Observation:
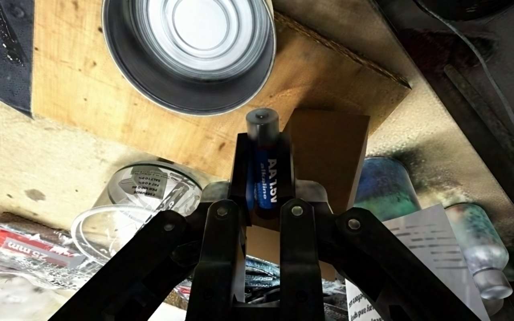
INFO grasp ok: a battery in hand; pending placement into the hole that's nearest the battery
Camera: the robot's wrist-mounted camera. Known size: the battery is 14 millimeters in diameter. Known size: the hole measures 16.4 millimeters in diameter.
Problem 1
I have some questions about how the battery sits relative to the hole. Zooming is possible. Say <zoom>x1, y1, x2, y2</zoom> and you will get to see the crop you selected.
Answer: <zoom>230, 100, 380, 250</zoom>
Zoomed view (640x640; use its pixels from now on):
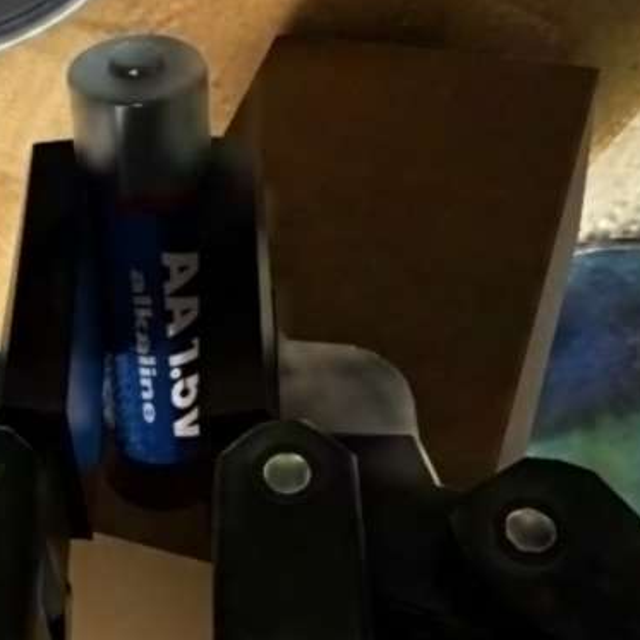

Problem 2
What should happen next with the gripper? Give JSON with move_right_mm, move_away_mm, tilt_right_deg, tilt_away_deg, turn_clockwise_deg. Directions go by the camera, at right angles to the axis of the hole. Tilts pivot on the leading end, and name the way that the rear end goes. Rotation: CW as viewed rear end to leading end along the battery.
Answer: {"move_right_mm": -0.1, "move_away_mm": -1.8, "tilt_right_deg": -5, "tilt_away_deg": -7, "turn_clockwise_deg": 0}

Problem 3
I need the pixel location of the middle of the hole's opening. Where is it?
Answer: (168, 454)

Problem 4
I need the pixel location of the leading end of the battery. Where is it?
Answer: (164, 424)

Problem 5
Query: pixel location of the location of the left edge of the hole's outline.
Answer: (102, 466)

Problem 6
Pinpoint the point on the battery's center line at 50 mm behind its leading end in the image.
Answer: (135, 56)

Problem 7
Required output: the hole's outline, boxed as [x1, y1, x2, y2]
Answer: [102, 401, 236, 510]

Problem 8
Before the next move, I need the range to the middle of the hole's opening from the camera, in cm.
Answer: 16.3 cm

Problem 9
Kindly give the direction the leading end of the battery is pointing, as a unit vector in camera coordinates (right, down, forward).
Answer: [0.08, 0.80, 0.60]

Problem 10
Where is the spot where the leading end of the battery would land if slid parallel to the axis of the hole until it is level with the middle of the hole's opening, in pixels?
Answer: (167, 442)
